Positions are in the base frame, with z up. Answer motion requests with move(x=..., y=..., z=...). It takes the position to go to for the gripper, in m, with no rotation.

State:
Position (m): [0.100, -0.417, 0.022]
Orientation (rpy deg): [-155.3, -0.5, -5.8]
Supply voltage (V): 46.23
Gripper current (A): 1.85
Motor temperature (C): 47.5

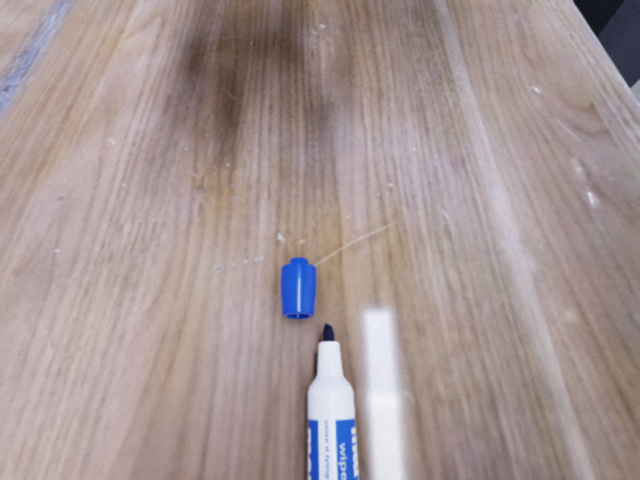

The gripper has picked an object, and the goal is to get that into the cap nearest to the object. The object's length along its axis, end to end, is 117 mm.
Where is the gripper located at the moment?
[0.100, -0.417, 0.022]
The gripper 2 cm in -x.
move(x=0.080, y=-0.417, z=0.022)
